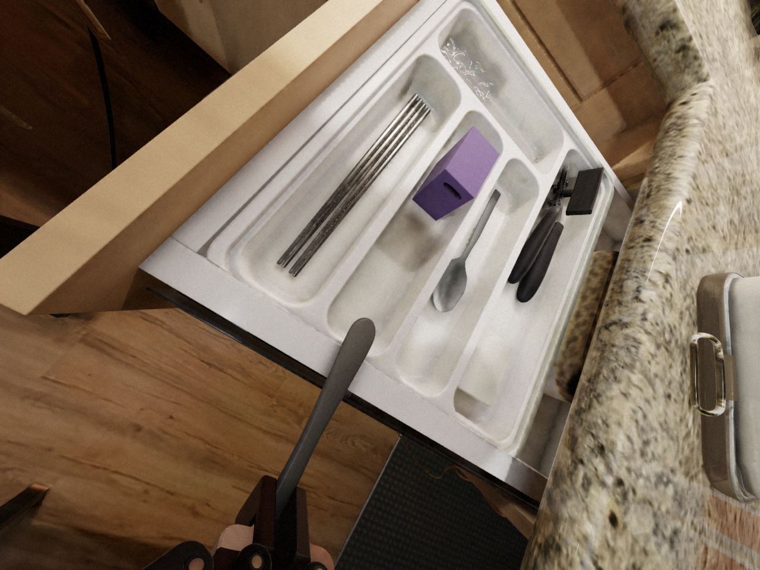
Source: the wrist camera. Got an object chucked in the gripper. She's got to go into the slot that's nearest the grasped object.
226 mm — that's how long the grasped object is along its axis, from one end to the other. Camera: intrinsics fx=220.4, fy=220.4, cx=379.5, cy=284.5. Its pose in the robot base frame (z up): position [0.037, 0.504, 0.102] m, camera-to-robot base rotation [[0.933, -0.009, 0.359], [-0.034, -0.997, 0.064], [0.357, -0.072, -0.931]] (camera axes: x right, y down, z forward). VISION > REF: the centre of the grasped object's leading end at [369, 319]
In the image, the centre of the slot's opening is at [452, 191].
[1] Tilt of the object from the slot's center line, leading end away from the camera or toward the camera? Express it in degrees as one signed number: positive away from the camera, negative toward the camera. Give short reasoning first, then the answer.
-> If it were straight, the object would be seen about 84° from end-on
It's seen about 72° from end-on
Its tail end leans 84 - 72 = 12° toward the camera, so its leading end points away from the camera
So: 12
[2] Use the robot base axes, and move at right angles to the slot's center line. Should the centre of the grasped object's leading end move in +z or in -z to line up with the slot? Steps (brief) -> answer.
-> Move right ≈ 1.4 mm, along [0.77, -0.56, 0.31]
Move away from the camera ≈ -3.9 mm, along [0.25, -0.18, -0.95]
z: 1.4 × 0.31 + -3.9 × -0.95 = 4.1 mm
So: +z
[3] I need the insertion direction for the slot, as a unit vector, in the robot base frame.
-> [0.59, 0.81, 0.00]
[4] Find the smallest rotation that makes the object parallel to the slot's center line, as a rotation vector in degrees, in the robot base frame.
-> [10, -8, -1]
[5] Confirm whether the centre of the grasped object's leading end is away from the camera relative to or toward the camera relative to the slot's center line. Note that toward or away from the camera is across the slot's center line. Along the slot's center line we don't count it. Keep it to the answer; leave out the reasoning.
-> Away
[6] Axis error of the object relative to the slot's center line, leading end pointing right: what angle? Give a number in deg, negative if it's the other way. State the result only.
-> -5
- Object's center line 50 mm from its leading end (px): [334, 387]
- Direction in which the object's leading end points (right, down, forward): [0.42, -0.78, 0.46]
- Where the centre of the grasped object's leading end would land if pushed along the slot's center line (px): [449, 193]
